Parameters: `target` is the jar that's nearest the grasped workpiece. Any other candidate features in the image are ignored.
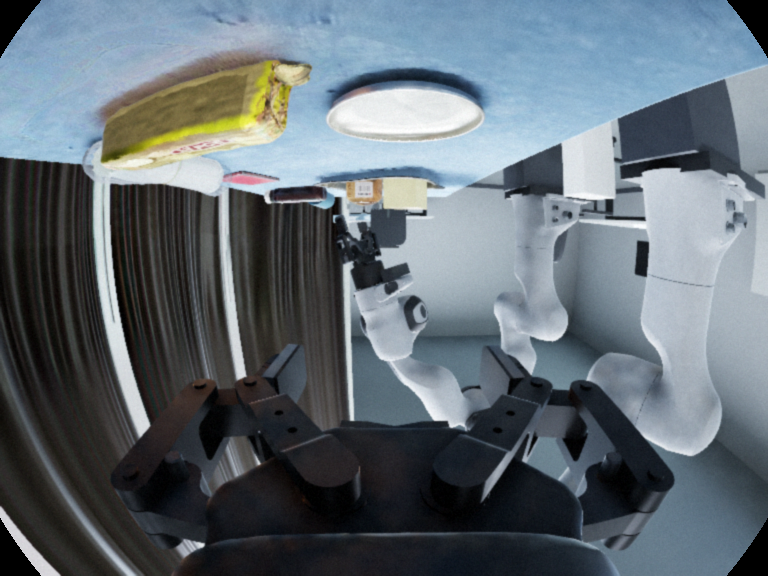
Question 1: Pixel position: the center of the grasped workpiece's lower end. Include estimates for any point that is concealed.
(351, 215)
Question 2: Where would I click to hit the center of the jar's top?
(364, 209)
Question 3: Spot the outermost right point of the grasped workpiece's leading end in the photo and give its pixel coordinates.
(370, 214)
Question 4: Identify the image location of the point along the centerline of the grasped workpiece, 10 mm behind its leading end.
(351, 219)
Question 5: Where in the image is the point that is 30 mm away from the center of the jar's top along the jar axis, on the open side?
(364, 222)
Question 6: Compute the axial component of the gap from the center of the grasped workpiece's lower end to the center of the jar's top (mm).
13.7
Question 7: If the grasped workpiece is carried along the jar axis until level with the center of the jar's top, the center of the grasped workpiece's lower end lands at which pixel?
(351, 209)
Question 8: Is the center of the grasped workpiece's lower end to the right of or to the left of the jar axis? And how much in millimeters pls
Hard to tell from this view: probably between 31.0 mm left and 21.0 mm left. I'd look again from closer, or from another side.
